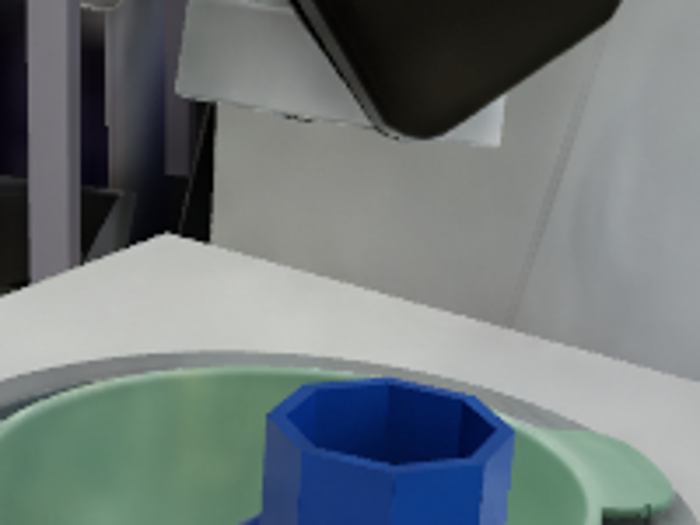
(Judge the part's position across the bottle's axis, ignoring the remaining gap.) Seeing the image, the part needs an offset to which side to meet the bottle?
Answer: The right
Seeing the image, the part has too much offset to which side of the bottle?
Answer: The left
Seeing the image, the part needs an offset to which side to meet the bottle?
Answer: The right
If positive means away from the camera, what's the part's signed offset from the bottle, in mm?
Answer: +3.4 mm
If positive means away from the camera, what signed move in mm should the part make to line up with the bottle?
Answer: -3.4 mm
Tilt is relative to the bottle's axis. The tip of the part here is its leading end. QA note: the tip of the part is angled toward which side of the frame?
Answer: Left
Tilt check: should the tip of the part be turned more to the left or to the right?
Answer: right
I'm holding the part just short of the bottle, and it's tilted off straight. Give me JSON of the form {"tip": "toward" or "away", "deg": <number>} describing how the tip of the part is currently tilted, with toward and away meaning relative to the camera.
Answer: {"tip": "toward", "deg": 16}
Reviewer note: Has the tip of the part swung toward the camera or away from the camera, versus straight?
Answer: The tip has swung 16° toward the camera.
